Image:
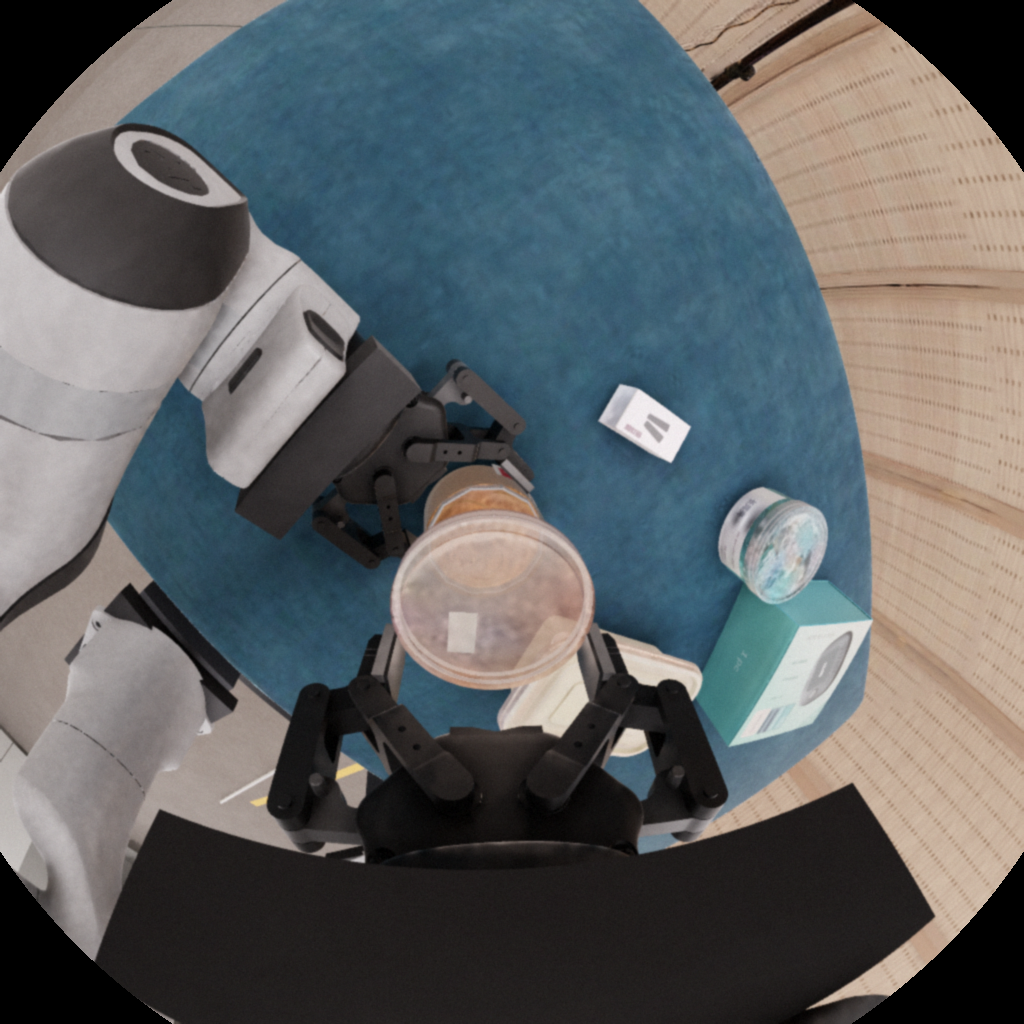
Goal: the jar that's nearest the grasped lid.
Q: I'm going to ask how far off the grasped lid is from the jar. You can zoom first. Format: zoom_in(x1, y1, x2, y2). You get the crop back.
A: zoom_in(290, 410, 630, 750)
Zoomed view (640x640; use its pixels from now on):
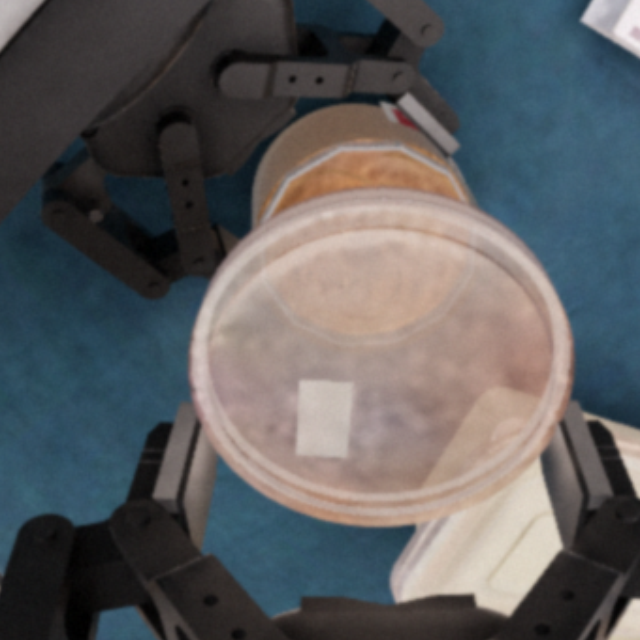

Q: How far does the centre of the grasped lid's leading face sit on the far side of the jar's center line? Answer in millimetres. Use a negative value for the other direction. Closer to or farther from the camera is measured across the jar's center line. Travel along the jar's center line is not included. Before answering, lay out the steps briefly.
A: Leading end at (381, 360), jar at (369, 251)
Gap along the axis ≈ 98.5 mm
Pushed straight on, it lands at (344, 207)
Its miss has a component of 48.8 px to the near side
Scale that way ≈ 2.63 px/mm
Offset = 48.8 / 2.63 = 18.6 mm
Answer: -18.6

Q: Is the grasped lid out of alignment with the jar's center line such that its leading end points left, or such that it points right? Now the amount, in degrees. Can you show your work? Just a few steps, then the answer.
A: Leading end at (381, 360)
10 mm back along its center line: (382, 384)
If it were straight, that would be at (387, 384)
The difference has a component of 4.7 px left
At about 4.51 px/mm, that's 4.7 / 4.51 = 1.0 mm
Its back end leans asin(1.0 / 10) = 6° that way, so its leading end points right
Answer: right, 6°

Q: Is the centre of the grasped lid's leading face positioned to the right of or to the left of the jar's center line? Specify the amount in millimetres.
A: left, 4.8 mm

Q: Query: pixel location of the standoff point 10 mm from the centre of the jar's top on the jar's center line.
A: (373, 263)

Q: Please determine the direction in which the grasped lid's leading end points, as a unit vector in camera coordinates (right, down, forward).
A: [-0.06, -0.35, 0.93]
